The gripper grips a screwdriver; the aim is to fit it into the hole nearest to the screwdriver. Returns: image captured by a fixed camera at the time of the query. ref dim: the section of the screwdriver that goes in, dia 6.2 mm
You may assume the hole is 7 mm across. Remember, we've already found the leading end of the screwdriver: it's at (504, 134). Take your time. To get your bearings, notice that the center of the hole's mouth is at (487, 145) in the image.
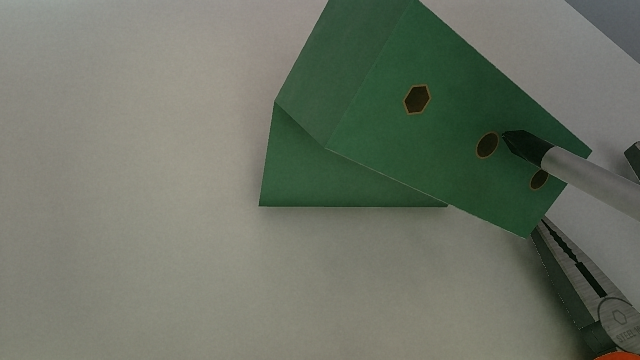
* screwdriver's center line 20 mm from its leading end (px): (571, 169)
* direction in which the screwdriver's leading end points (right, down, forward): [-0.40, -0.47, 0.79]
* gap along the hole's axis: 0.003 m
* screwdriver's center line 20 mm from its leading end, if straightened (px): (572, 168)
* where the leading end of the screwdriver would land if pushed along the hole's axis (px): (495, 130)
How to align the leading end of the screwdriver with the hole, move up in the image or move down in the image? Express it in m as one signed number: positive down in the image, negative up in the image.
0.004
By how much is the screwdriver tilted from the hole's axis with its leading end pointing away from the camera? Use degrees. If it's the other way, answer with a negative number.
0
